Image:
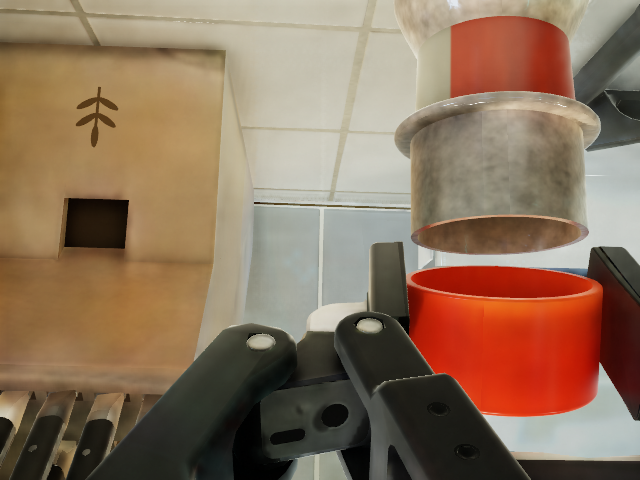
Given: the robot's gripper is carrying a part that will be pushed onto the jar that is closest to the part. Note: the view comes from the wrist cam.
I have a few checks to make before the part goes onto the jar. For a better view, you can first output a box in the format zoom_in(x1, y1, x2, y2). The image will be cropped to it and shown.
zoom_in(330, 130, 640, 440)
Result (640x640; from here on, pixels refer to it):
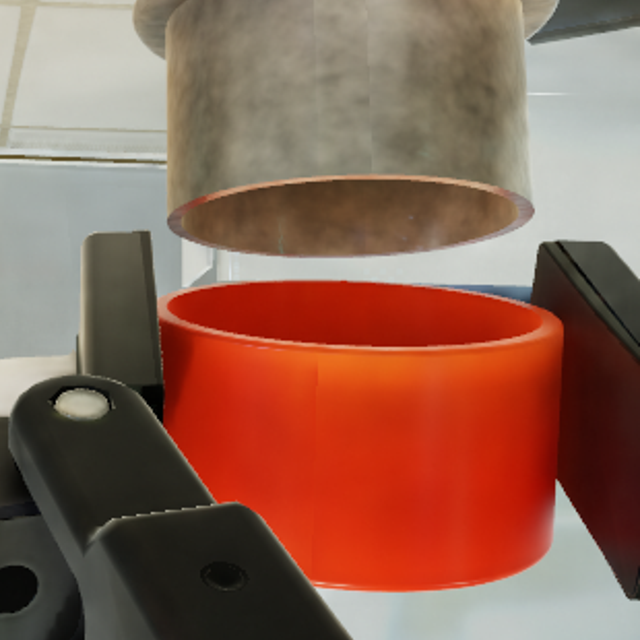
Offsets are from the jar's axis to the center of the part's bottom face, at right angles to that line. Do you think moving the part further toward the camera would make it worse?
No
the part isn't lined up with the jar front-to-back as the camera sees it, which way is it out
back, away from the camera
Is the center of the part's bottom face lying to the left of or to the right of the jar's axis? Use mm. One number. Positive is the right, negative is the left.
+0.1
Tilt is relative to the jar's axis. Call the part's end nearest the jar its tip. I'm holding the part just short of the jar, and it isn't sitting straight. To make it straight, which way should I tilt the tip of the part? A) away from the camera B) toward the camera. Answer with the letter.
A
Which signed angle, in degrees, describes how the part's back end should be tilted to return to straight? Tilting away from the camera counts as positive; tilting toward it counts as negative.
-20°
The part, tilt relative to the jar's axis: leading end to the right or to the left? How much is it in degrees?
3° right
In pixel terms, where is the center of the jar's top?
(345, 221)
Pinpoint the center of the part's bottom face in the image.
(349, 310)
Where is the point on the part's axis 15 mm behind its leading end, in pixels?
(345, 447)
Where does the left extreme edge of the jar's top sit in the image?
(166, 226)
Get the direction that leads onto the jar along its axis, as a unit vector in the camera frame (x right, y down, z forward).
[0.02, -0.97, 0.23]
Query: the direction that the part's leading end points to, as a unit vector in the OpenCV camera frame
[0.00, -0.99, -0.12]
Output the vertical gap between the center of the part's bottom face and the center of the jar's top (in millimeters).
9.0
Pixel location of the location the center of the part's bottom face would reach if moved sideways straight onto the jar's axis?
(348, 305)
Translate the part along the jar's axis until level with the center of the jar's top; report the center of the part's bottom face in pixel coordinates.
(346, 227)
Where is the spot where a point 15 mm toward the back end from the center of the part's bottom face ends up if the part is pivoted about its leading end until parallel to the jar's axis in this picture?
(353, 452)
